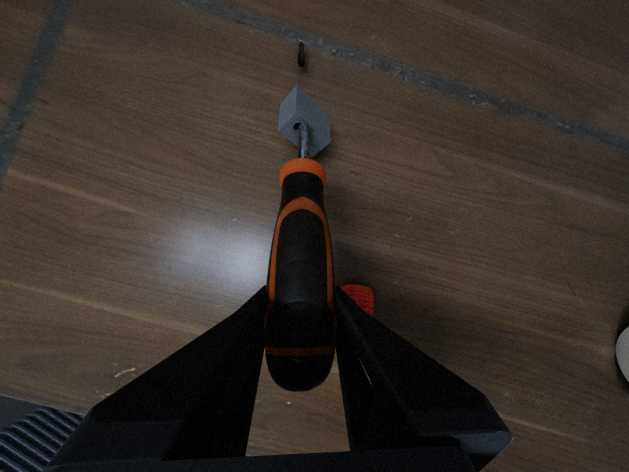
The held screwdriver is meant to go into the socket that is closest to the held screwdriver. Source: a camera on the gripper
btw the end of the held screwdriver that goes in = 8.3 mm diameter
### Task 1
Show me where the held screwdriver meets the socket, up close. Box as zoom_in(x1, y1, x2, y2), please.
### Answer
zoom_in(240, 90, 340, 190)
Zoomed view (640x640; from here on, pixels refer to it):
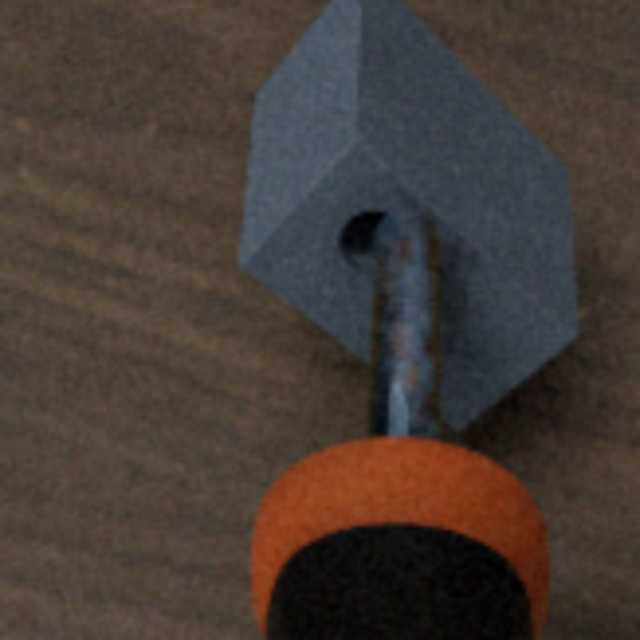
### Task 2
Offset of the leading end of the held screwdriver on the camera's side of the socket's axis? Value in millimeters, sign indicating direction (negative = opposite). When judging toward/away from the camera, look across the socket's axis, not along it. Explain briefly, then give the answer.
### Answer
Leading end at [407, 239], socket at [376, 246]
Gap along the axis ≈ 4.2 mm
Pushed straight in, it lands at [408, 216]
Its miss has a component of 31.7 px nearer to the camera
Scale that way ≈ 7.13 px/mm
Offset = 31.7 / 7.13 = 4.4 mm
Final answer: 4.4
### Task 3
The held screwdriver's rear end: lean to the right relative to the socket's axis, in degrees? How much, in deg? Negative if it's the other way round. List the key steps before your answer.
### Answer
Leading end at [407, 239]
50 mm back along its center line: [402, 549]
If it were straight, that would be at [401, 550]
The difference has a component of 1.1 px to the right
At about 9.14 px/mm, that's 1.1 / 9.14 = 0.1 mm
Its rear end leans asin(0.1 / 50) = 0° that way
Final answer: 0
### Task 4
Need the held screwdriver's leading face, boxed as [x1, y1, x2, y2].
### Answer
[374, 208, 440, 268]
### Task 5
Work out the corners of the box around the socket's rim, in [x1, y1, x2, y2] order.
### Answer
[339, 211, 413, 279]
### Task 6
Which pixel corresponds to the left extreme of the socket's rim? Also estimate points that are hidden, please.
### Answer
[339, 243]
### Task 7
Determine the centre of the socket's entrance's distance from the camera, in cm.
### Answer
18.7 cm
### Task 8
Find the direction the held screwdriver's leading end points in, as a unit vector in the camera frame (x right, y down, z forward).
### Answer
[-0.01, -0.91, 0.41]
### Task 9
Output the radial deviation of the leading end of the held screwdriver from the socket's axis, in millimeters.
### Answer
5.9 mm
